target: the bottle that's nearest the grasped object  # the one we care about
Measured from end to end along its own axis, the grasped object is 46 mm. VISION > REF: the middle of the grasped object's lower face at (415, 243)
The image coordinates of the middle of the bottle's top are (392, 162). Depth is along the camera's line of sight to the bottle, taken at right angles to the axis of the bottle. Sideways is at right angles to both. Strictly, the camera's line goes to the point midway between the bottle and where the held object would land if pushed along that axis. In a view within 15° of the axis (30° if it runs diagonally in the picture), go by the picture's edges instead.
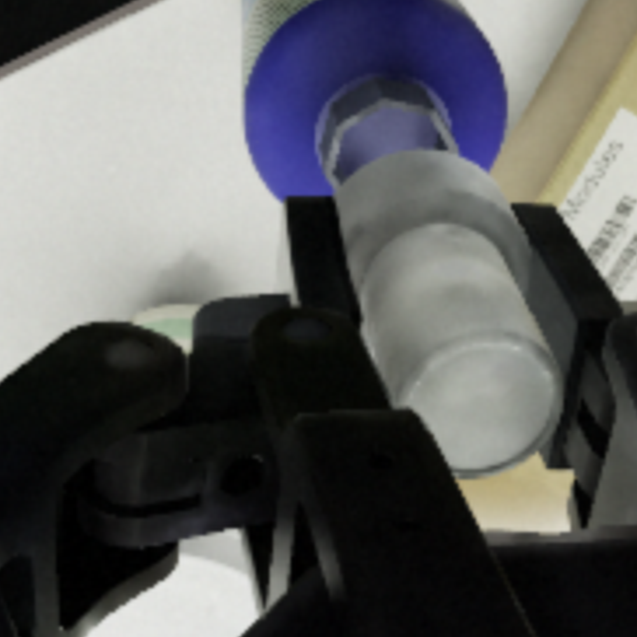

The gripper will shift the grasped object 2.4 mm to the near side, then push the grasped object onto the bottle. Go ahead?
No. That move goes the wrong way. Swing the grasped object's tail end 2° to the far side, pivoting on its leading end. Move the grasped object 2.4 mm to the far side. Then slide it straight on.
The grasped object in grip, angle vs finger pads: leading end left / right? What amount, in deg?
0°
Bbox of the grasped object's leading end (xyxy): [315, 148, 513, 332]
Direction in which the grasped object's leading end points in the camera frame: [-0.01, -0.25, 0.97]
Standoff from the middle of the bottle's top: 35.3 mm
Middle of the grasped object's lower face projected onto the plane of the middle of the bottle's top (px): (384, 151)
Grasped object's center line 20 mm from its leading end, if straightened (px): (437, 312)
